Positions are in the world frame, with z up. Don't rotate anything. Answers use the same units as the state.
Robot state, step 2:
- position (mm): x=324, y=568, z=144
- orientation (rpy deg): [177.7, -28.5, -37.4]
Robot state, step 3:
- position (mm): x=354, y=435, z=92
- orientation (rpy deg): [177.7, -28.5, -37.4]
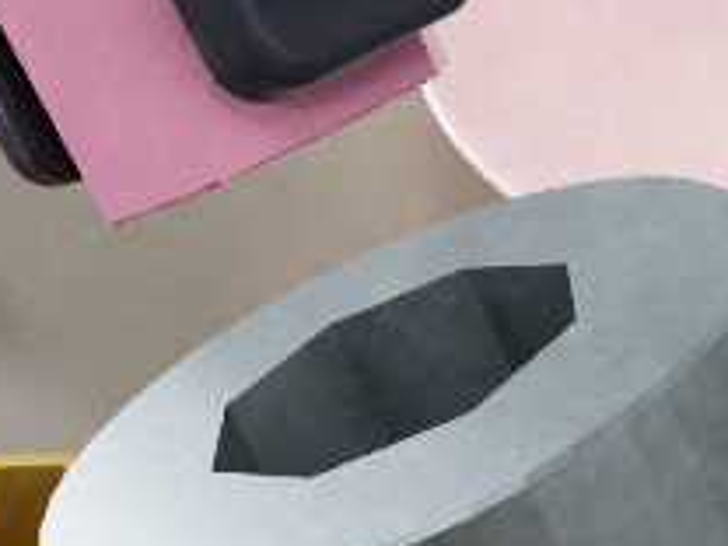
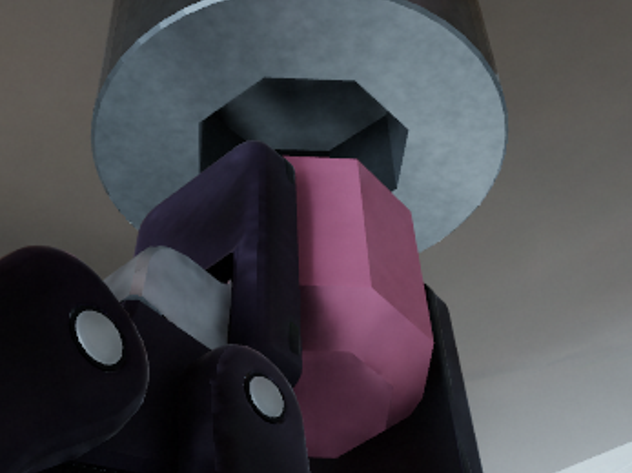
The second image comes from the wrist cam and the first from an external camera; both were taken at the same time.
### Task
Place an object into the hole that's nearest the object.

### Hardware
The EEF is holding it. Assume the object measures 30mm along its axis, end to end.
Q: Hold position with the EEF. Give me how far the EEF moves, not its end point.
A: x=0, y=0, z=0
